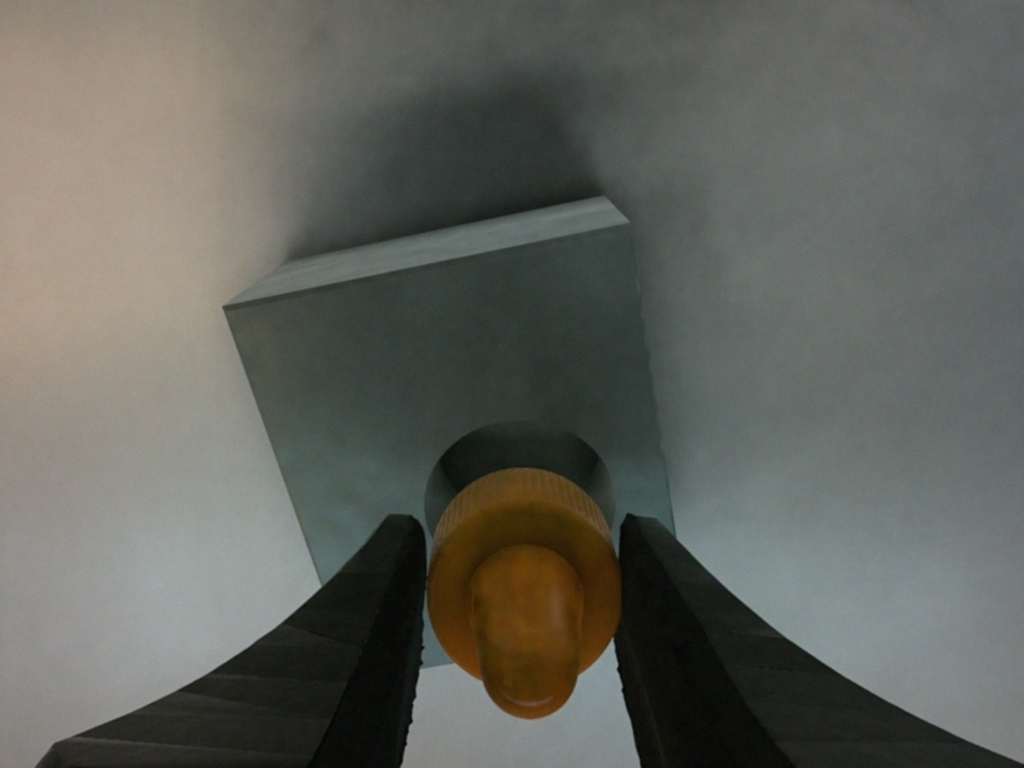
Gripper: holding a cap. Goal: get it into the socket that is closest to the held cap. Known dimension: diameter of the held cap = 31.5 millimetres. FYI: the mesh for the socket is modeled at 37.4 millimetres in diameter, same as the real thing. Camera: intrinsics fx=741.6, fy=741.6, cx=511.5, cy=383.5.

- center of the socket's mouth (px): [520, 507]
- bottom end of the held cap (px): [522, 555]
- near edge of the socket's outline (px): [517, 419]
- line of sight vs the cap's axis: 19°
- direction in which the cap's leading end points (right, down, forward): [-0.01, -0.10, 1.00]
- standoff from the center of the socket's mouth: 16.2 mm
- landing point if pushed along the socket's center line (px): [521, 507]
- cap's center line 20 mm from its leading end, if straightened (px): [524, 631]

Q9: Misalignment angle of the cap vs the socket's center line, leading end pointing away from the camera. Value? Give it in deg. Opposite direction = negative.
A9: +15

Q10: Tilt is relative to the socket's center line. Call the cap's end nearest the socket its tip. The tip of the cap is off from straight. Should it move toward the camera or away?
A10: toward

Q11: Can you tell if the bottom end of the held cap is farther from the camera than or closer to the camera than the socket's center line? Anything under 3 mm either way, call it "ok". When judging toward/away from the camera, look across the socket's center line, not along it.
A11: ok
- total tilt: 15°
